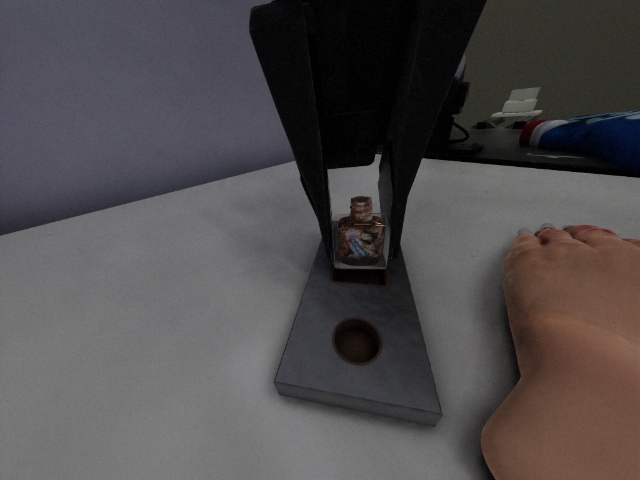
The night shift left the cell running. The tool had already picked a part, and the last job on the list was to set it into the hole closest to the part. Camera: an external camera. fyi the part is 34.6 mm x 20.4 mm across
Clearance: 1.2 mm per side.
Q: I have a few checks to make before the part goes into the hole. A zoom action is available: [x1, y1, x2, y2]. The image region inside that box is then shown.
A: [290, 190, 420, 320]
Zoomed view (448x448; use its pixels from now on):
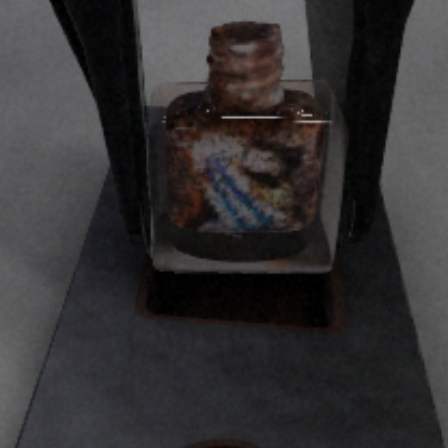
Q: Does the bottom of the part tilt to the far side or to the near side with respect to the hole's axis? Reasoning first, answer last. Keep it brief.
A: If it were straight, the part would be seen about 51° from end-on
It's seen about 53° from end-on
Its rear end leans 53 - 51 = 2° to the far side, so its bottom points to the near side
Answer: near side
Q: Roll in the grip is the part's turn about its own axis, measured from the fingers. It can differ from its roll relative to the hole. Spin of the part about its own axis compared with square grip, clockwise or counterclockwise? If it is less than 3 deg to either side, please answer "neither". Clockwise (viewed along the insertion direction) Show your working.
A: Across its bottom, its midline runs from (154, 244) to (325, 245)
Square in the fingers, that would run from (154, 246) to (325, 243)
So it's rolled about 2° clockwise
Answer: neither
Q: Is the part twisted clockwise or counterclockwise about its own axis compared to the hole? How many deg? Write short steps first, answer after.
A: Across its bottom, its midline runs from (154, 244) to (325, 245)
Matched to the hole, that would run from (155, 240) to (326, 250)
So it's rolled about 5° counterclockwise
Answer: counterclockwise, 5 deg
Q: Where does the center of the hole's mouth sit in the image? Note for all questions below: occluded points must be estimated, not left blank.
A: (239, 281)
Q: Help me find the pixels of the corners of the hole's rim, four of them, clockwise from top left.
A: (157, 241), (327, 251), (337, 329), (143, 313)
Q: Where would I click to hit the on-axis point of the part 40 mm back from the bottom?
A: (244, 61)
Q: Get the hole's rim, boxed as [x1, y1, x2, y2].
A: [143, 241, 337, 329]
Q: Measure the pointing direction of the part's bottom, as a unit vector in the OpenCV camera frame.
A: [0.08, 0.85, 0.52]
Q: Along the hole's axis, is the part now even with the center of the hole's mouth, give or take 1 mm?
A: no
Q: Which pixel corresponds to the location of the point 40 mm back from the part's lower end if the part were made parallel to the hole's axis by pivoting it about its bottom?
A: (245, 64)
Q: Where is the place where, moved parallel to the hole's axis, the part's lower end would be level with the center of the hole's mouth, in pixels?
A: (237, 275)
